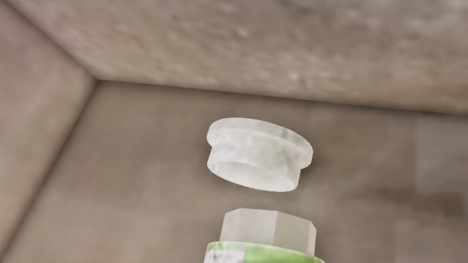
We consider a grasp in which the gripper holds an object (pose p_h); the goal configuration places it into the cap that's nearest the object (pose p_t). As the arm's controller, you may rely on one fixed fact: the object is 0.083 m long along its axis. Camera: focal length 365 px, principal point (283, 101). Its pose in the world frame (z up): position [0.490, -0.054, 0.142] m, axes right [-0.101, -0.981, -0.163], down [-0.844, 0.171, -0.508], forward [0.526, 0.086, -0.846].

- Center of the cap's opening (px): (252, 177)
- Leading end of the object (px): (271, 221)
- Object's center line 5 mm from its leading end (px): (268, 241)
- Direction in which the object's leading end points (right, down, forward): [0.14, -0.85, 0.50]
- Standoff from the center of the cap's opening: 13 mm
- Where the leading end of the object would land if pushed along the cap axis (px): (281, 171)
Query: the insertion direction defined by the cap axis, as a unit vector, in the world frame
[0.95, -0.31, 0.04]
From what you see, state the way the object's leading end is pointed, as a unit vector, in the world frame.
[0.97, -0.24, -0.01]
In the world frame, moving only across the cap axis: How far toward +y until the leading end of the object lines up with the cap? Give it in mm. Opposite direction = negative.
11
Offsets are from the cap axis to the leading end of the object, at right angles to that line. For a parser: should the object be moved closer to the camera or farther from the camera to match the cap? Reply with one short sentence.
It should be moved farther from the camera.
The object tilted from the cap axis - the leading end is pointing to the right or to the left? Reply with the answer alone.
Left
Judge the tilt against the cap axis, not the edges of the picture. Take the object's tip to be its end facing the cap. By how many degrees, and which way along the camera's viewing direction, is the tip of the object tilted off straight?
4° away from the camera
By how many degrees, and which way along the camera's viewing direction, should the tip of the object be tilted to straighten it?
4° toward the camera
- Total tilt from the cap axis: 5 deg
